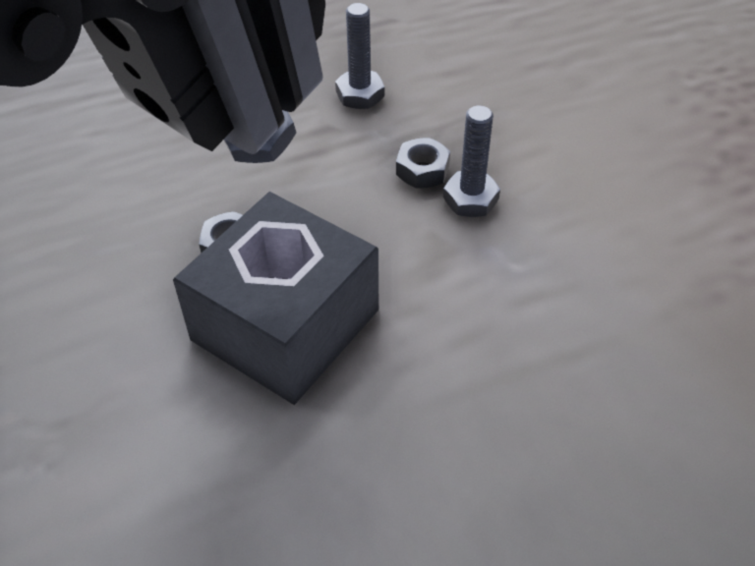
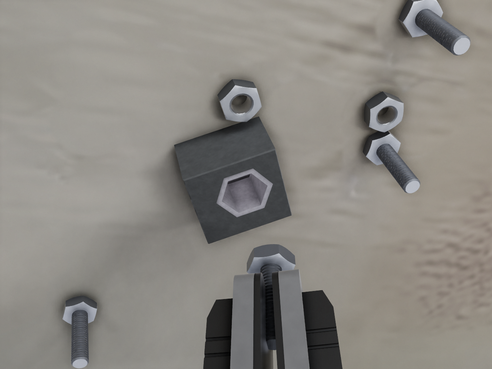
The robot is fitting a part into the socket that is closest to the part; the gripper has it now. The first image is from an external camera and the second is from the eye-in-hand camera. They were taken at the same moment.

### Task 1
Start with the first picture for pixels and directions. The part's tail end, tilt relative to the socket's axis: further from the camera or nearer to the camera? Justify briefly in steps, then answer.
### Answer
Leading end at [258, 134]
10 mm back along its center line: [246, 99]
If it were straight, that would be at [252, 87]
The difference has a component of 8.9 px nearer to the camera
At about 3.85 px/mm, that's 8.9 / 3.85 = 2.3 mm
Its tail end leans asin(2.3 / 10) = 13° that way, so its leading end points further from the camera
Final answer: nearer
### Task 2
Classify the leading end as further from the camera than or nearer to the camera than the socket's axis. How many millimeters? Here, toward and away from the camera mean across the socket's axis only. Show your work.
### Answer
The first picture: leading end at [258, 134], socket at [276, 252]
The second picture: leading end at [270, 257], socket at [244, 193]
Let g be the gap along the axis, d the offset away from the first picture's camera, and s the offset to the right in the first picture
s ≈ 0.0 mm
In the first picture it looks 20.6 mm out along the axis: 0.67 g + 0.74 d = 20.6
In the second picture it looks 18.9 mm out along the axis: 0.63 g - 0.52 d + 0.57 s = 18.9
Solving: g = 30.3 mm, d = 0.4 mm
Final answer: 0.4 mm further
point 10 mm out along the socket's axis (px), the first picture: [271, 217]
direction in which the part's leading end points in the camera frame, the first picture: [0.09, 0.42, 0.90]
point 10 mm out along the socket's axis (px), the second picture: [252, 213]
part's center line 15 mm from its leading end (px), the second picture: [272, 304]
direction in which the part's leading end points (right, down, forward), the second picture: [0.00, -0.70, 0.72]
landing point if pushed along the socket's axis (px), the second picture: [245, 192]
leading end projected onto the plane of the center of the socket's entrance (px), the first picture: [275, 251]
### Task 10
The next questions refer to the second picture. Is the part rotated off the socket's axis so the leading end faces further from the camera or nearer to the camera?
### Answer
nearer
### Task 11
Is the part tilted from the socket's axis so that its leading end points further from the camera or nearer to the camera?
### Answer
nearer
